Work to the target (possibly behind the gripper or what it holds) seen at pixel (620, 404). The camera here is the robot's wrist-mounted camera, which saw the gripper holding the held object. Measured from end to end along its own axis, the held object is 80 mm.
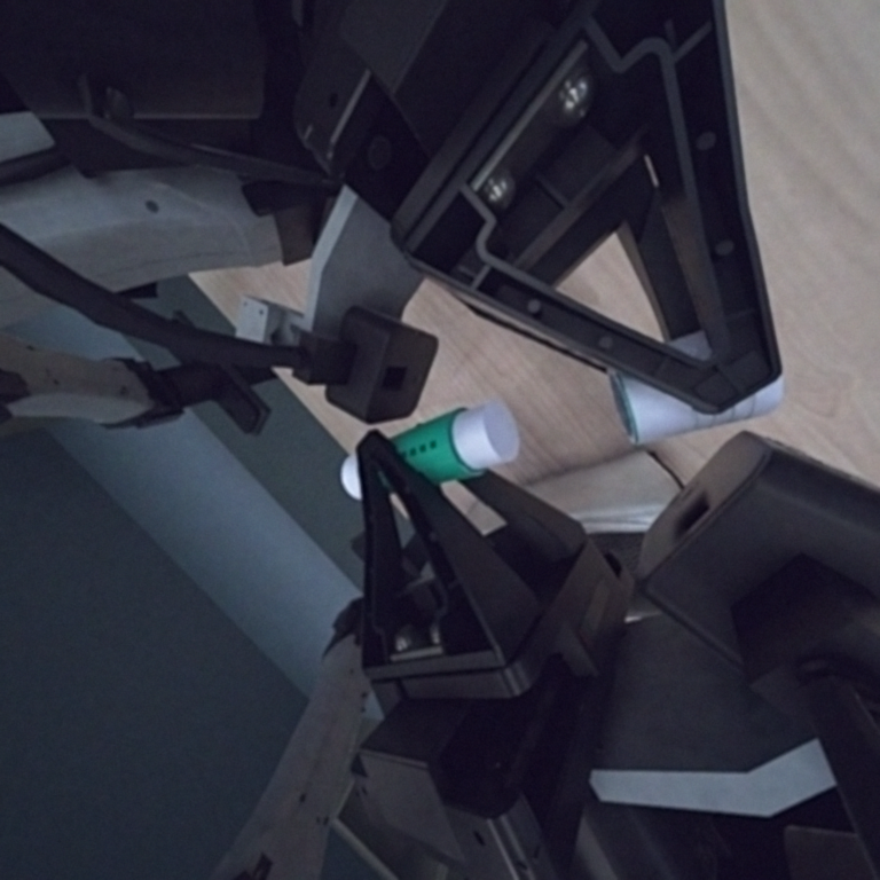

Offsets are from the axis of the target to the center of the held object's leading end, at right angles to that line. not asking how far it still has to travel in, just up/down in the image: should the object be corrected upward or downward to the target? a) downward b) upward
a
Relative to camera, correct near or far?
Far
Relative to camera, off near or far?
Near
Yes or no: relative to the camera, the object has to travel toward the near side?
No
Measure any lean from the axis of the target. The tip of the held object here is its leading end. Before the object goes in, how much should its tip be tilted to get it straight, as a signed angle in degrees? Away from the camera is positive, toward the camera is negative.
+15°
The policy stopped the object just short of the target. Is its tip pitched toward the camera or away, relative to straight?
Its tip is pitched toward the camera.
